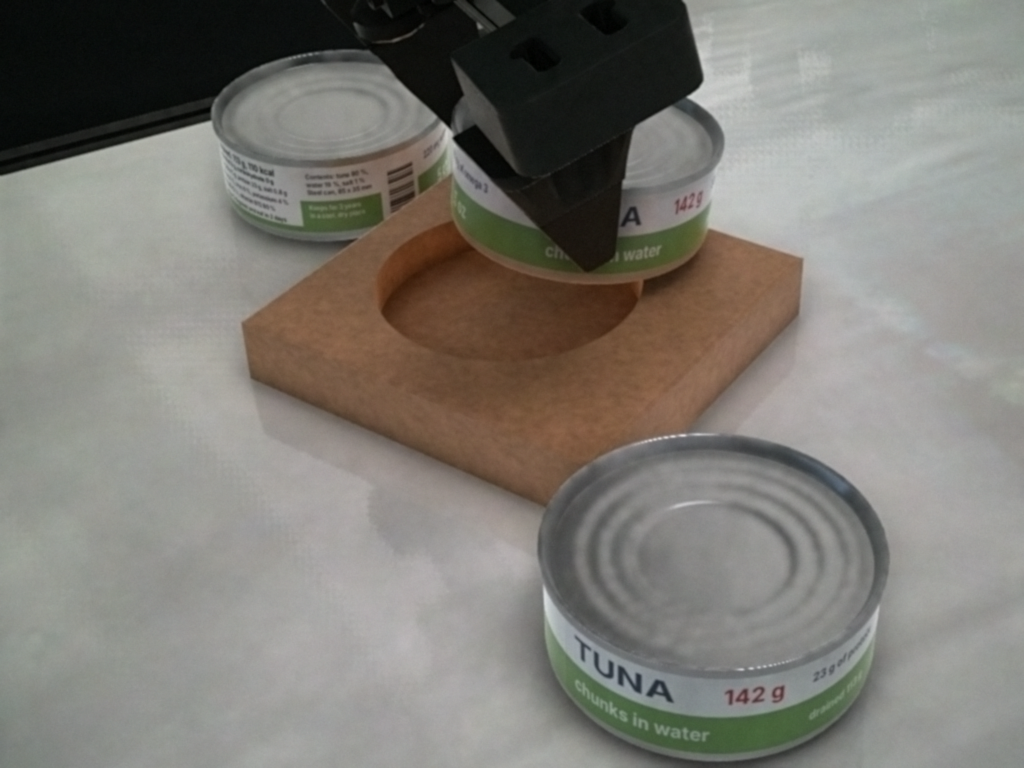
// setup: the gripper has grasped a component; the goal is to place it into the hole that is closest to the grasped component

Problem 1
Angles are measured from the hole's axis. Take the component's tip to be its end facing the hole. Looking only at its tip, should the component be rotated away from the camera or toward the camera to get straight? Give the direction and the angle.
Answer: Away from the camera, 3°
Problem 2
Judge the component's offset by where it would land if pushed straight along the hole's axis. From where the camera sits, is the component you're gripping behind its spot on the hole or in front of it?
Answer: Behind
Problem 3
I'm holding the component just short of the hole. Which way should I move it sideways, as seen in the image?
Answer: Left.
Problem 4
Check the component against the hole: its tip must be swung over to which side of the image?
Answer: Right
